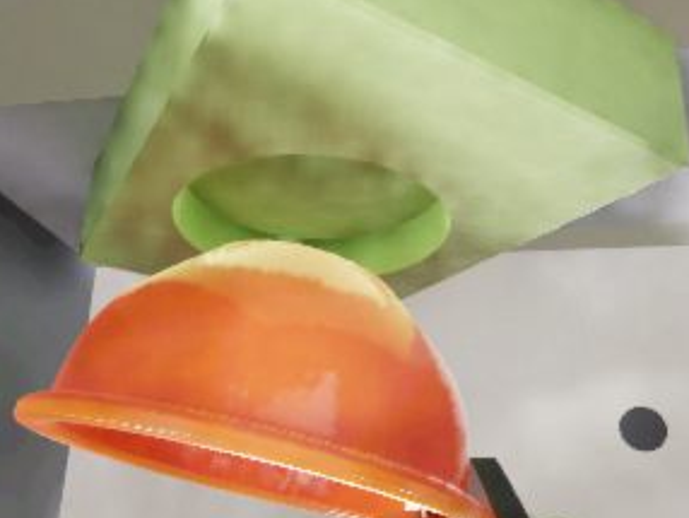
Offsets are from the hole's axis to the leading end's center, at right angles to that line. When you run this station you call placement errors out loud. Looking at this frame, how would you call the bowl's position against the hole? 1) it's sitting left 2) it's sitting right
1
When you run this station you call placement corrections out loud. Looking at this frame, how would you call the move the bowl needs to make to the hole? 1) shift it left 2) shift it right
2
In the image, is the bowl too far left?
Yes
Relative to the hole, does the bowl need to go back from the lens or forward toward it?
Back from the lens, 15.3 mm.
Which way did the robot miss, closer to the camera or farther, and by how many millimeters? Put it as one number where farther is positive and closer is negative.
-15.3 mm
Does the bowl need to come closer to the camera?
No.
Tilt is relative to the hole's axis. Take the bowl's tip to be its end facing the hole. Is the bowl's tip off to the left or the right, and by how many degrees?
The right, 11°
